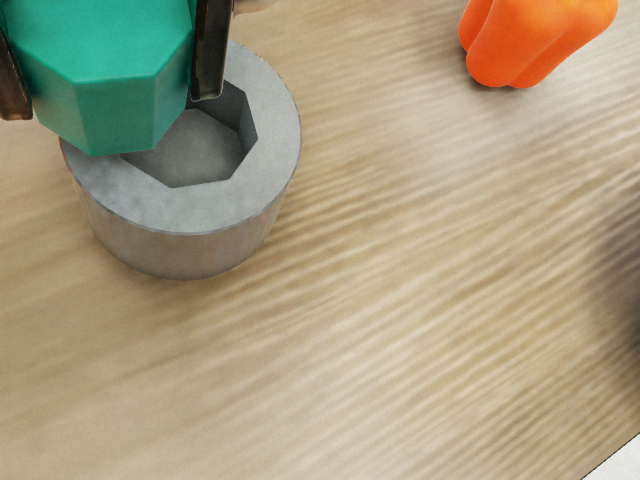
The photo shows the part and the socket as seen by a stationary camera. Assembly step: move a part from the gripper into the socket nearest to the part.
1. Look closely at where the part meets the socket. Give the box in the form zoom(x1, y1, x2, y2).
zoom(0, 0, 380, 380)
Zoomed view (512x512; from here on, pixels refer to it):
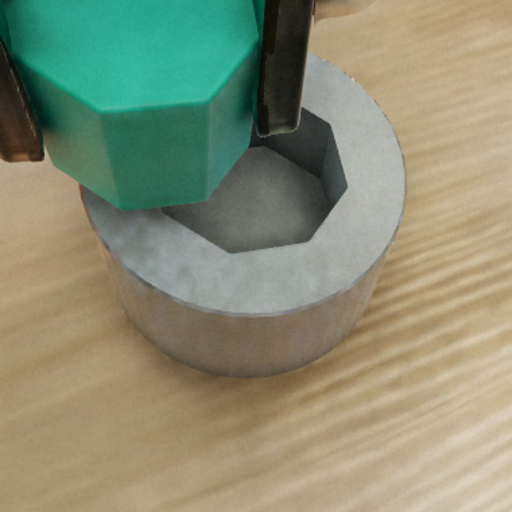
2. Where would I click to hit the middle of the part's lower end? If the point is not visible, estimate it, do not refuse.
(148, 119)
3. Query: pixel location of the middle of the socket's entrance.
(250, 166)
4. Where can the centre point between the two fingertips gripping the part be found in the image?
(147, 103)
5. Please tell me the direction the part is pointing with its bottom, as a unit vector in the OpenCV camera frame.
[-0.28, 0.21, 0.94]
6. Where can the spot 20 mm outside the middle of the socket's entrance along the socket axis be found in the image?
(252, 107)
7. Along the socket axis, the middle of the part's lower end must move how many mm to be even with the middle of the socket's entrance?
5 mm
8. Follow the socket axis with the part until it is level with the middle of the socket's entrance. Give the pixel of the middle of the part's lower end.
(150, 134)
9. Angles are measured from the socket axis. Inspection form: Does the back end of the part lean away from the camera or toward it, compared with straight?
The back end leans 8° toward the camera.
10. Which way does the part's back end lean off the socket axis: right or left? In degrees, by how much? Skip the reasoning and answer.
right, 2 degrees
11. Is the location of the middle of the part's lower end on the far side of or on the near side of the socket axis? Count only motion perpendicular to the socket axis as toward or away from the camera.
far side
